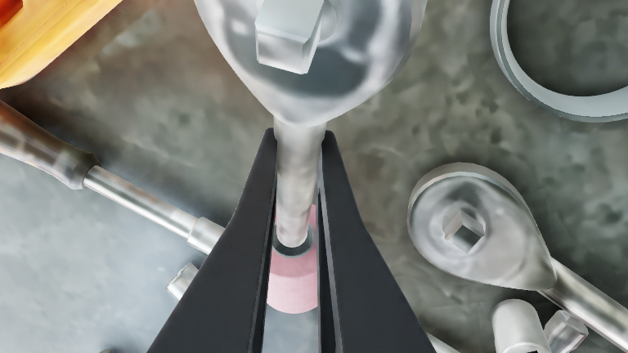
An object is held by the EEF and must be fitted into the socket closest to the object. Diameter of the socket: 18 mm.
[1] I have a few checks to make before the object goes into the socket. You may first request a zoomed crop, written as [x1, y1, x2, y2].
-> [220, 170, 340, 290]
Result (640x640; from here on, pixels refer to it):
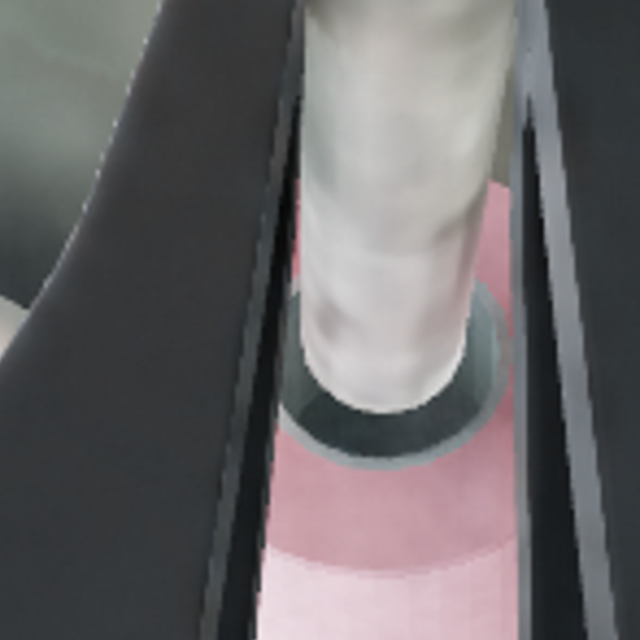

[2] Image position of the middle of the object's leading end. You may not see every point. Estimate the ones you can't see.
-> x=382, y=340

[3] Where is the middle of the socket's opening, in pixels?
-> x=384, y=354

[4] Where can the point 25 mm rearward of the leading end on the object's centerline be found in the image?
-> x=392, y=222

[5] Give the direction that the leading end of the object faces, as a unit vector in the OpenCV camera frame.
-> [-0.07, 0.43, 0.90]

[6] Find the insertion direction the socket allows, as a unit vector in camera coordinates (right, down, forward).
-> [0.00, 0.58, 0.81]

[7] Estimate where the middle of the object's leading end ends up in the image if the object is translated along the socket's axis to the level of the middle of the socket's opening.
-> x=384, y=357

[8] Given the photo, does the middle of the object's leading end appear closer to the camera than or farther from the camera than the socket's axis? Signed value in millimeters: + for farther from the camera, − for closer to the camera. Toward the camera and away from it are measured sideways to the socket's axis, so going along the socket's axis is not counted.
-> 0

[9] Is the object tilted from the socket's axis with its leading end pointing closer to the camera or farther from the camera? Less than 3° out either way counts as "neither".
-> farther
